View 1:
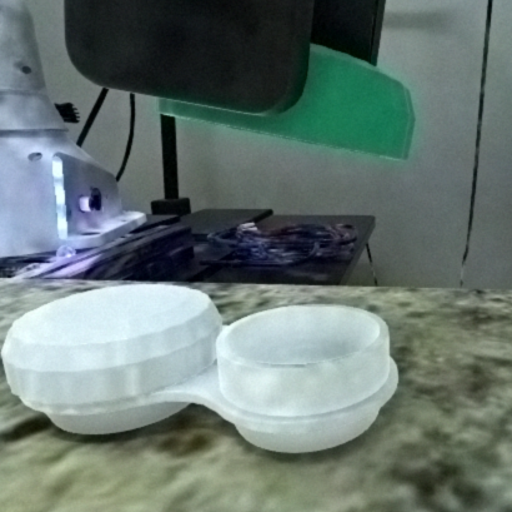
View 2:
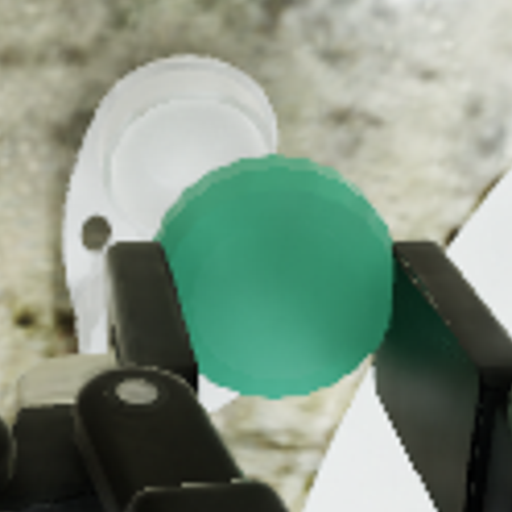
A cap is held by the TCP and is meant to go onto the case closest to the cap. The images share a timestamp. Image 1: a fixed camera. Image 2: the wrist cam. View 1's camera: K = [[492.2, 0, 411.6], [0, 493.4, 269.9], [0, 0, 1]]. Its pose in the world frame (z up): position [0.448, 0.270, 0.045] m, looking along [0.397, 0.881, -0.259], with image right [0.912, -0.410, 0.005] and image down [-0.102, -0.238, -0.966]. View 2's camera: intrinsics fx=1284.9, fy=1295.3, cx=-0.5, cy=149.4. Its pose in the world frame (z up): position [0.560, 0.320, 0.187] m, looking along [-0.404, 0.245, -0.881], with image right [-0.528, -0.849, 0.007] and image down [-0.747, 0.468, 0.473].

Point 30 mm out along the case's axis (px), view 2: (220, 280)
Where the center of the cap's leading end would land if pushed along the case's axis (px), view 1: (301, 347)
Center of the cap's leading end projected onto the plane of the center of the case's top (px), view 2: (231, 159)
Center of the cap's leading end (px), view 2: (268, 268)
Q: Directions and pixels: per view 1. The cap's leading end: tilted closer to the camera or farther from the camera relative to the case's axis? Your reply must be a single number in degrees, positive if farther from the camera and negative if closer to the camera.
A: -0.7
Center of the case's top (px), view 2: (189, 169)
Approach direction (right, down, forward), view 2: [-0.01, -0.47, 0.88]
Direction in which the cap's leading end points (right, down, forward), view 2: [0.07, -0.31, 0.95]
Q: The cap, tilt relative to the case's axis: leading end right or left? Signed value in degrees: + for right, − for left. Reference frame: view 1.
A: -10.8
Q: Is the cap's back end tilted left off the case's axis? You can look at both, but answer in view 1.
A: No
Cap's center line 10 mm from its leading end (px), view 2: (279, 300)
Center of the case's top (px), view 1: (305, 330)
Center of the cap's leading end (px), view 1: (289, 139)
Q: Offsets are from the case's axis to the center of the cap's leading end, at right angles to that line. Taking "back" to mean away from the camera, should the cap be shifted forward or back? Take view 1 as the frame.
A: back
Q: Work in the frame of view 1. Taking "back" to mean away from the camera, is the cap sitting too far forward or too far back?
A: too far forward
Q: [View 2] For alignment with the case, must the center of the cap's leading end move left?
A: Yes
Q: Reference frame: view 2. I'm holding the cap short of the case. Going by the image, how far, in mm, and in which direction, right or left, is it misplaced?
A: 6.5 mm, right
